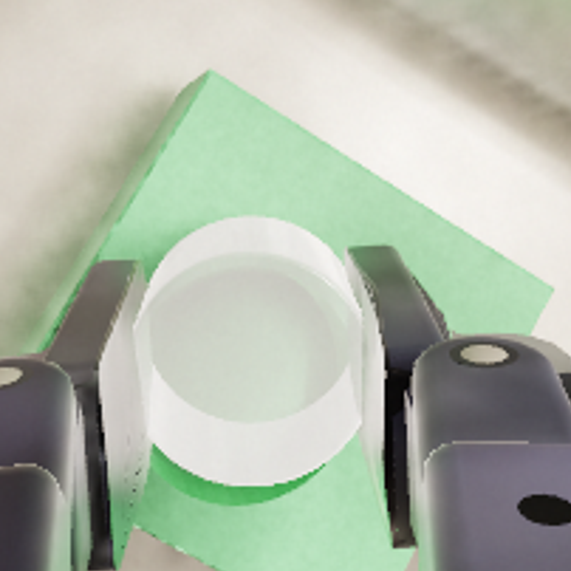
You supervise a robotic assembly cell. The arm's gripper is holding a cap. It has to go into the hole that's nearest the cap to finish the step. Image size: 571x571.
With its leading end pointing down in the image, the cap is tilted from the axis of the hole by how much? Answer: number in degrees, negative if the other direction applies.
-11
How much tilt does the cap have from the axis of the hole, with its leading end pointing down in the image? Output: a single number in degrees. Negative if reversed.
-11
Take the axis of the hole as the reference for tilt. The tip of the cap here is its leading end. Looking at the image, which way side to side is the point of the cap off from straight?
Right
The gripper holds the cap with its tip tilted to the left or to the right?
The tip is tilted to the right.
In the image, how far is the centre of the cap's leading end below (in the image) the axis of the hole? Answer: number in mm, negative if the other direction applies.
-9.8
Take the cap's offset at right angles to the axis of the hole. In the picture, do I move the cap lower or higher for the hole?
Move it lower in the picture.
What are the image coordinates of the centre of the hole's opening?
(244, 385)
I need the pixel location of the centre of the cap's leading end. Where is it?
(251, 321)
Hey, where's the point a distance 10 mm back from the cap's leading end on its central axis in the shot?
(251, 348)
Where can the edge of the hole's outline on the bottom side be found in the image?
(244, 505)
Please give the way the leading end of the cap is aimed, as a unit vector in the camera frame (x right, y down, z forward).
[-0.01, -0.16, 0.99]
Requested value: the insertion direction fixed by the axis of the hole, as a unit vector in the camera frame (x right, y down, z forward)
[-0.21, 0.02, 0.98]
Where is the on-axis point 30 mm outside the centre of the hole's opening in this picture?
(296, 447)
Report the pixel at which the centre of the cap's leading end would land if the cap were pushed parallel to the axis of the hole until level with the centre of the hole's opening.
(244, 316)
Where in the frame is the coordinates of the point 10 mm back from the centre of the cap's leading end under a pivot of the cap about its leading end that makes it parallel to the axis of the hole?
(266, 334)
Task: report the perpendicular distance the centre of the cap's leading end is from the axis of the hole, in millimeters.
9.8
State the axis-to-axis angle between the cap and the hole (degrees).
16
